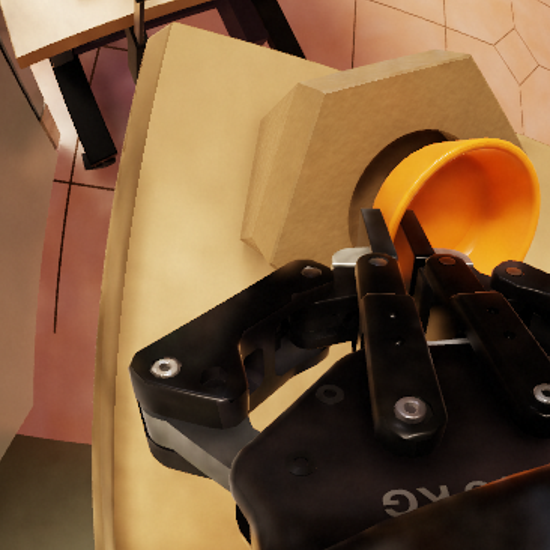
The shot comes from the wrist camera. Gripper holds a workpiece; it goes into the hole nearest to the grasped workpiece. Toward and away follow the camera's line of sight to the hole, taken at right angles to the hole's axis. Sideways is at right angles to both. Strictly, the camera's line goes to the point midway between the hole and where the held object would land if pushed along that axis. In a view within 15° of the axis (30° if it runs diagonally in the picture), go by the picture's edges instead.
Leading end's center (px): (430, 211)
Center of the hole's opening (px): (419, 206)
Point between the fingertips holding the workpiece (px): (384, 230)
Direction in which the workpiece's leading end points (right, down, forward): [-0.40, -0.32, 0.86]
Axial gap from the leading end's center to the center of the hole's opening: 0.0181 m
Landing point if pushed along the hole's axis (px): (407, 196)
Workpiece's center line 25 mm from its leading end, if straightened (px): (467, 234)
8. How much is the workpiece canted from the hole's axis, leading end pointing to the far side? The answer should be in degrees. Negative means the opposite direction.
-1
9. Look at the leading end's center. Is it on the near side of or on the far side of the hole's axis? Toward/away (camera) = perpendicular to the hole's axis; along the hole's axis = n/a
Near side
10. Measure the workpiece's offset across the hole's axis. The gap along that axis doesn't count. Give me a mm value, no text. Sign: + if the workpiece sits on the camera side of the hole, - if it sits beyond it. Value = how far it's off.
9.1
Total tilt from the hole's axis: 1°
